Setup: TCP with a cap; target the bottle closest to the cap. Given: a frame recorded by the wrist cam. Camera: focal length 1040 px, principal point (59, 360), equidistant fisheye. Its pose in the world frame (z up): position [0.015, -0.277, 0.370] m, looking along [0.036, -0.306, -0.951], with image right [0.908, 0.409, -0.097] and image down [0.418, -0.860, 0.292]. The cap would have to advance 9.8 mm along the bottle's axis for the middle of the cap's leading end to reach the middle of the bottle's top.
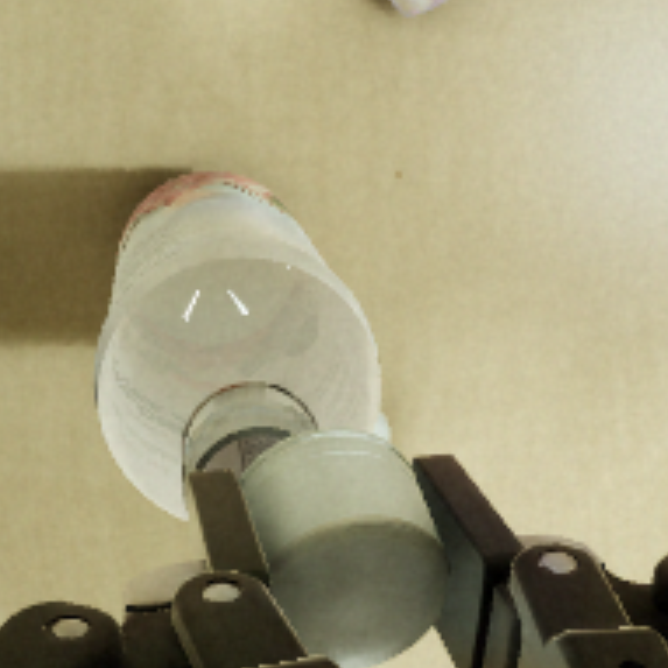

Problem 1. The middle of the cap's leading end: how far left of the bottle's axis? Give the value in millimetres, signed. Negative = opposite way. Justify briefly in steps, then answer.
Leading end at (322, 509), bottle at (260, 494)
Gap along the axis ≈ 9.8 mm
Pushed straight on, it lands at (314, 484)
Its miss has a component of 55.5 px right
Scale that way ≈ 5.79 px/mm
Offset = 55.5 / 5.79 = 9.6 mm
Answer: -9.6
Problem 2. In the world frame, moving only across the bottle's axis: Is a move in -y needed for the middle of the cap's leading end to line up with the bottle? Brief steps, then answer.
Move right ≈ -9.6 mm, along [0.74, 0.67, 0.00]
Move away from the camera ≈ -1.0 mm, along [0.67, -0.74, 0.00]
y: -9.6 × 0.67 + -1.0 × -0.74 = -5.7 mm
Answer: yes
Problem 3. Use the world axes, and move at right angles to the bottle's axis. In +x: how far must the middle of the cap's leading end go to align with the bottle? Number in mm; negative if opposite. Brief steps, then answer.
Move right ≈ -9.6 mm, along [0.74, 0.67, 0.00]
Move away from the camera ≈ -1.0 mm, along [0.67, -0.74, 0.00]
x: -9.6 × 0.74 + -1.0 × 0.67 = -7.8 mm
Answer: -7.8
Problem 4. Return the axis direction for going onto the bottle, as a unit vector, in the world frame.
[0.00, 0.00, -1.00]
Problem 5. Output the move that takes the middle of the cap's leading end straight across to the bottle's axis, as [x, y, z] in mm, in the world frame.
[-7.8, -5.7, 0.0]
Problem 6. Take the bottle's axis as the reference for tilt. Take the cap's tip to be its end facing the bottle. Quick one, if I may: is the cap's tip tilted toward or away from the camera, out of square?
Toward
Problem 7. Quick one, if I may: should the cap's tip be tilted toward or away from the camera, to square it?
Away
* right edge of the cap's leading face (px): (416, 481)
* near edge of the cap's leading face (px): (304, 430)
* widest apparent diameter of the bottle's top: 146 px
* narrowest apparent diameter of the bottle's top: 130 px
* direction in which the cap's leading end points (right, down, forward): [0.01, -0.48, 0.88]
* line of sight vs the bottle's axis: 25°
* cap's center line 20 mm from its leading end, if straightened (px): (340, 566)
